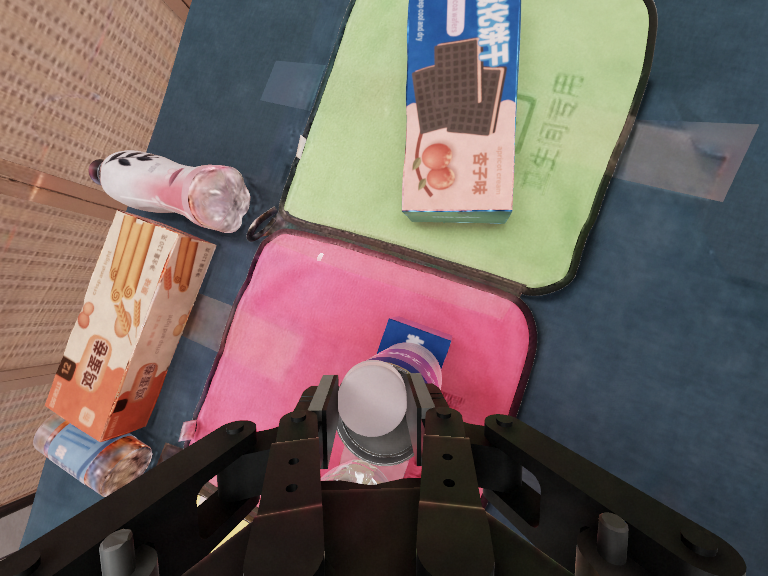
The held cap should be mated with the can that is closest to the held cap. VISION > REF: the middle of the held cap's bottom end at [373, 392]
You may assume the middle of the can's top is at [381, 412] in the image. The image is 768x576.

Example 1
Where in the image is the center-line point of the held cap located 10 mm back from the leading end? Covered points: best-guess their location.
[372, 398]
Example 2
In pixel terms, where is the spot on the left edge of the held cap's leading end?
[340, 392]
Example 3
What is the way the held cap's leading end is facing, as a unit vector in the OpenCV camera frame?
[-0.01, 0.05, 1.00]
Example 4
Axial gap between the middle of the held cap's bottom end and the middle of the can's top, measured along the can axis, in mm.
7 mm
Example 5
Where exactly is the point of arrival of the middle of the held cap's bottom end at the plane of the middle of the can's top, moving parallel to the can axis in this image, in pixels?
[376, 389]
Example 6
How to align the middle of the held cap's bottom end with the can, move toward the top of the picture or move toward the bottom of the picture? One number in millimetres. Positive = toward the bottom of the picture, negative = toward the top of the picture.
11
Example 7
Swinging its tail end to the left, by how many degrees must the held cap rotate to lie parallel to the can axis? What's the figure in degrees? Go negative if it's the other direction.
13
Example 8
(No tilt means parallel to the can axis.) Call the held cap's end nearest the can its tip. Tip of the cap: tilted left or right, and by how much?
Left by 13°
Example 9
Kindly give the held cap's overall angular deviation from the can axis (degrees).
13
